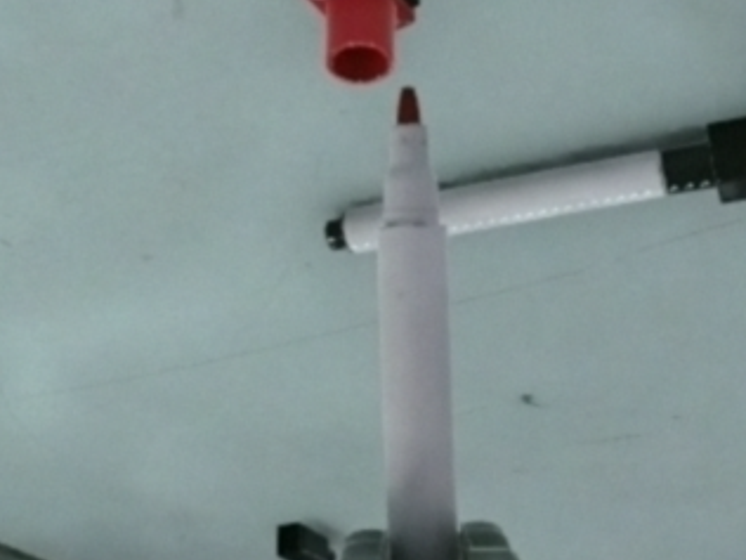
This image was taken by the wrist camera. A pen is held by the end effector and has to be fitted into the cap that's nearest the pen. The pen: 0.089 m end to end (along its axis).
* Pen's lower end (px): [407, 86]
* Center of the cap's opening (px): [360, 63]
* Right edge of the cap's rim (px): [388, 63]
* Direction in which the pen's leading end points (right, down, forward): [-0.03, -1.00, -0.08]
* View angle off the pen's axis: 81°
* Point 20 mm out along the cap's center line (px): [359, 190]
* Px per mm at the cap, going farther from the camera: 4.9
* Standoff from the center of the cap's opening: 3.6 mm
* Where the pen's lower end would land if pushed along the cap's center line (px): [407, 65]

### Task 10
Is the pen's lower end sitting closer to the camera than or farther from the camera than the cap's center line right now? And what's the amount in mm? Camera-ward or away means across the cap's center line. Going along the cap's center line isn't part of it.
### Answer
Farther, 0.4 mm

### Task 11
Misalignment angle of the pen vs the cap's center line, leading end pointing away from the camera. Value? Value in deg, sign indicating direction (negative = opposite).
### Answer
-30
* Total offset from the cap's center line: 6.2 mm
